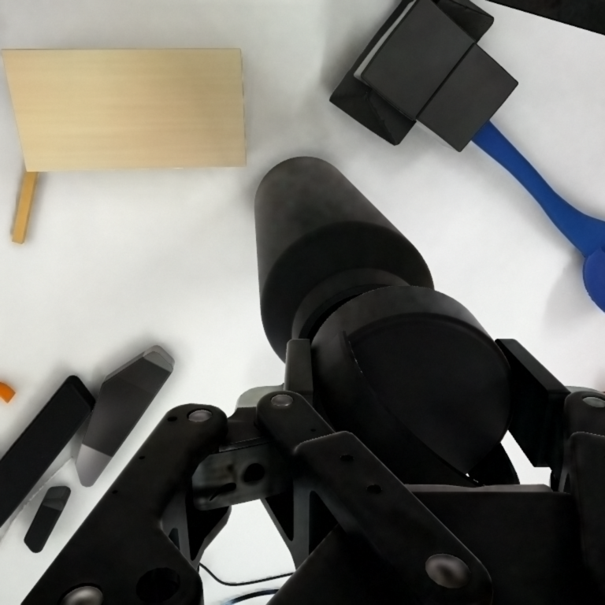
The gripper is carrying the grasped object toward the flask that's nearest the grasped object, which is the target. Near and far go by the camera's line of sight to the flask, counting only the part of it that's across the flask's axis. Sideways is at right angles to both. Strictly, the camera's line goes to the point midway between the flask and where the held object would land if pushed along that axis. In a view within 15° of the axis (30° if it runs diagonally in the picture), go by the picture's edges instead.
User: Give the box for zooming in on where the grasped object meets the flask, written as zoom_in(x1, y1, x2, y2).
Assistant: zoom_in(200, 190, 550, 540)
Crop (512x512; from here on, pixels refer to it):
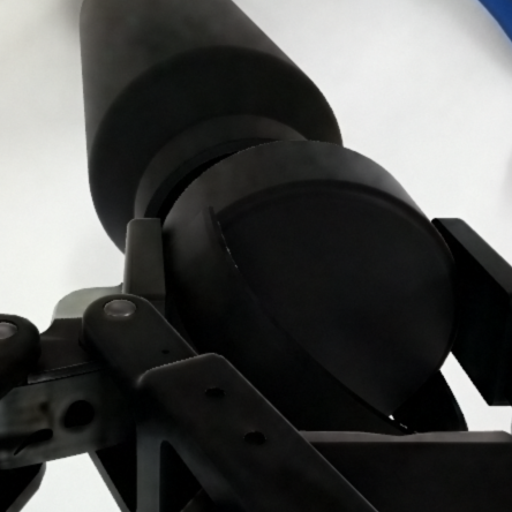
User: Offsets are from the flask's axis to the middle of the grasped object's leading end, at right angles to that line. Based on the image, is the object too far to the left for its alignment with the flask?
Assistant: No
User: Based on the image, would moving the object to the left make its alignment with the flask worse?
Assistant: No
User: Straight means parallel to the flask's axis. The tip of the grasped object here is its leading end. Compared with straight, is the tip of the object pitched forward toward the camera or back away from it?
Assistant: The tip is pitched back away from the camera.
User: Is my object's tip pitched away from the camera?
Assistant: Yes.
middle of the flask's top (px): [246, 238]
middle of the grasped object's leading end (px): [288, 265]
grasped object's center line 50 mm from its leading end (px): [345, 417]
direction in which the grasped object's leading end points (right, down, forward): [-0.02, -0.37, 0.93]
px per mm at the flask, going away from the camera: 3.6
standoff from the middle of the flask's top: 16.3 mm
